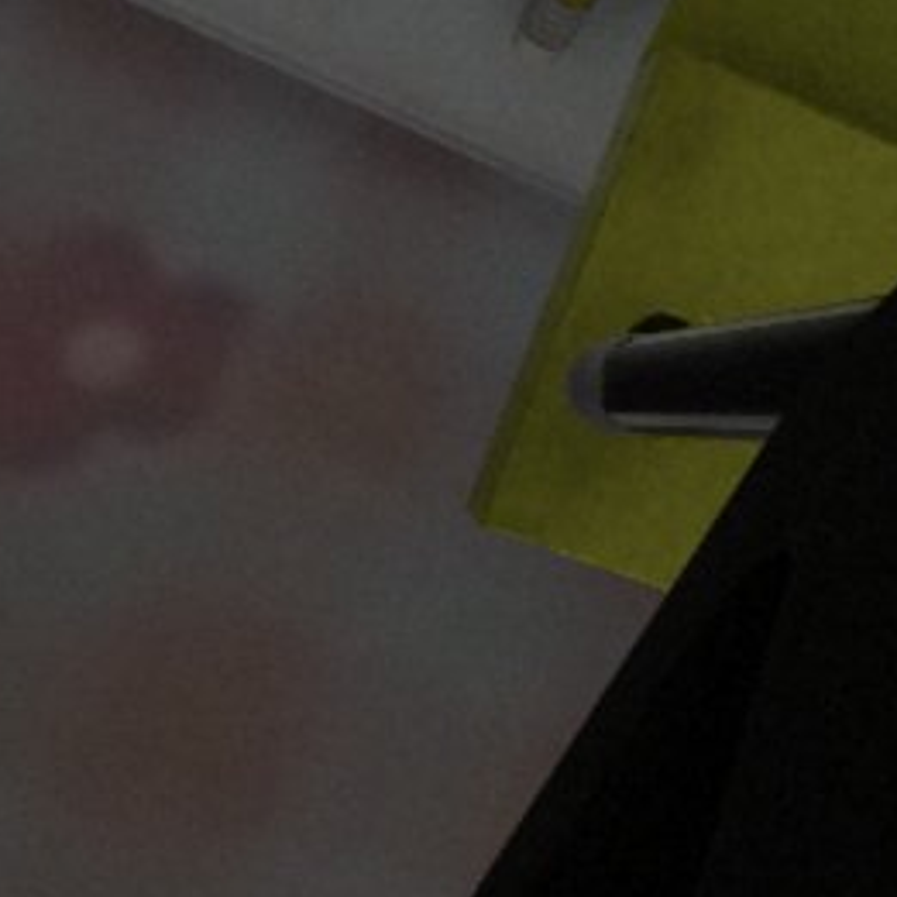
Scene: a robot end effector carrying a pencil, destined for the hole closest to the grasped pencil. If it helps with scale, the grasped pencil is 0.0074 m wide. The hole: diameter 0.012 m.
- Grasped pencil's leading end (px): (602, 386)
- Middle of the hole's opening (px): (676, 378)
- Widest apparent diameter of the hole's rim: 138 px
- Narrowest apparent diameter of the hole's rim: 133 px
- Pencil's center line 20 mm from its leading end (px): (662, 383)
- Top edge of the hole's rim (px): (676, 309)
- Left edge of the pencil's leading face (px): (560, 387)
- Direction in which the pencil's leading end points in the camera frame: [-0.33, 0.10, 0.94]
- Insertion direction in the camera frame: [-0.28, 0.06, 0.96]

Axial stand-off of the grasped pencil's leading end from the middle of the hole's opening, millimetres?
Can't tell exactly from nearly end-on: roughly 0 to 17 mm. A look from the side would settle it.
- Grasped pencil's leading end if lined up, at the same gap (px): (705, 383)
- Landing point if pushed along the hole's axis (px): (580, 381)
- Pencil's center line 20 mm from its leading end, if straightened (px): (647, 396)

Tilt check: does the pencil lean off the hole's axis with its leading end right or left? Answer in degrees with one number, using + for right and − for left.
-3.1

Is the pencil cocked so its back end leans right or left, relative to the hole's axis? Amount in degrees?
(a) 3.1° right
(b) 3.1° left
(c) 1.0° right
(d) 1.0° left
a

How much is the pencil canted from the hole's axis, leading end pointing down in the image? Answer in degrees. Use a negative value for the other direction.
2.5

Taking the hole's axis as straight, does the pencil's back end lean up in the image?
Yes
